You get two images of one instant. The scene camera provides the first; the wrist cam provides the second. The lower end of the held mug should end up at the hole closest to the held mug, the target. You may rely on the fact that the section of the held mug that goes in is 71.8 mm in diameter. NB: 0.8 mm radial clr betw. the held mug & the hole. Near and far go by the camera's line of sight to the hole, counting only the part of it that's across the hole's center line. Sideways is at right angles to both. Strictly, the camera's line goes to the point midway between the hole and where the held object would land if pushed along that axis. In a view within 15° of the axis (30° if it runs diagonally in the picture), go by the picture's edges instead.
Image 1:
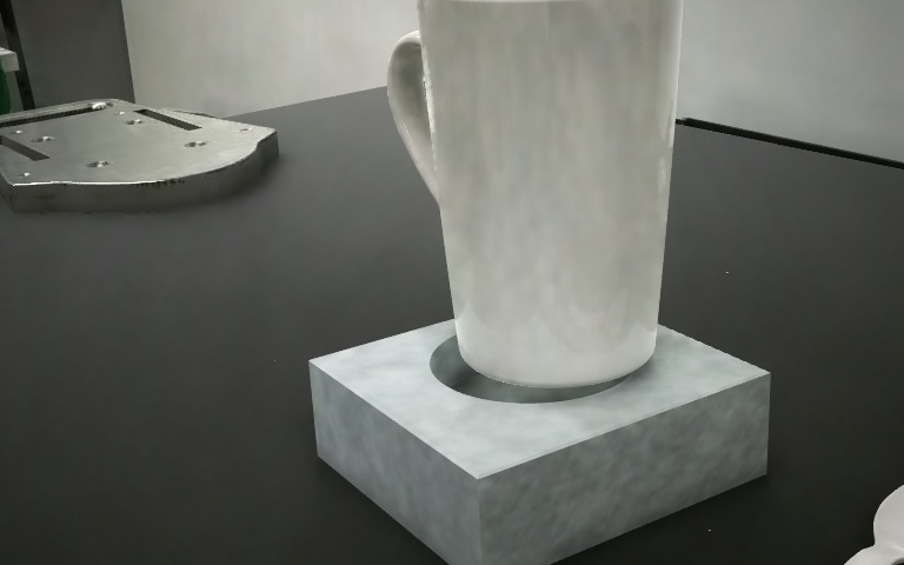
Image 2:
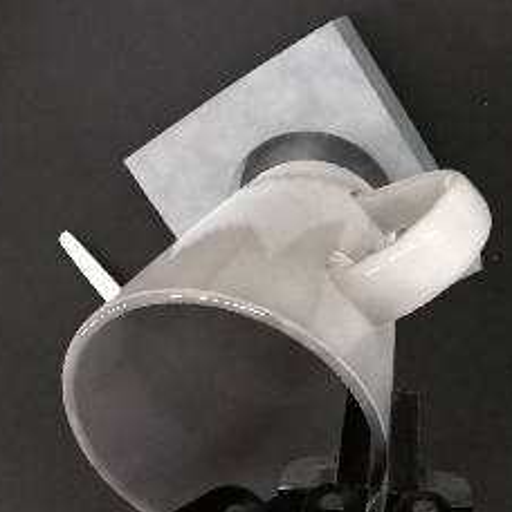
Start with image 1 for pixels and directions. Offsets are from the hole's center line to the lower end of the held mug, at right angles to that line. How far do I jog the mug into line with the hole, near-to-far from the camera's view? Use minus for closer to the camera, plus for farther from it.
-1.8 mm
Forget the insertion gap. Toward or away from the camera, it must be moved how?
Toward the camera
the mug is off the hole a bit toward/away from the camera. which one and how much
away, 1.8 mm
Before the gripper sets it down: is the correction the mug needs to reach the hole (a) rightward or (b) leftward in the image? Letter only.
b
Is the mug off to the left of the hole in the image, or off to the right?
It's off to the right.
